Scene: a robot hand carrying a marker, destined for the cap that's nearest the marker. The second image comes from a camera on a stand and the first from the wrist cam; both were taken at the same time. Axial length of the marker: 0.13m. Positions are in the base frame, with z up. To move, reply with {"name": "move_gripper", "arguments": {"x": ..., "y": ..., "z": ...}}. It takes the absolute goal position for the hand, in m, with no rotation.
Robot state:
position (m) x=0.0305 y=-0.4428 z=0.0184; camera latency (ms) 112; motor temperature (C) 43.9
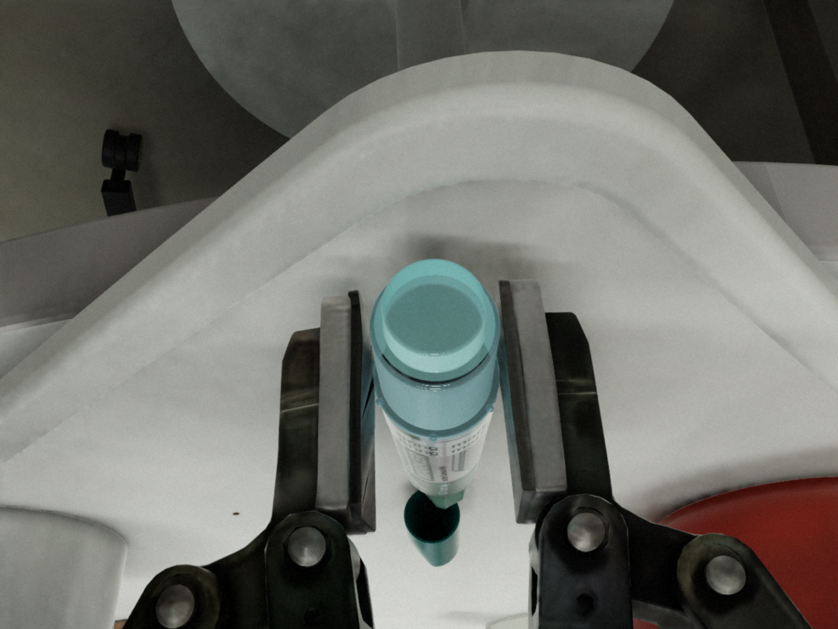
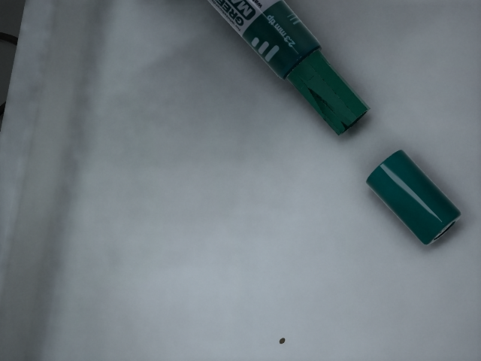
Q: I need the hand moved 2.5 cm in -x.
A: {"name": "move_gripper", "arguments": {"x": 0.0055, "y": -0.4428, "z": 0.0184}}
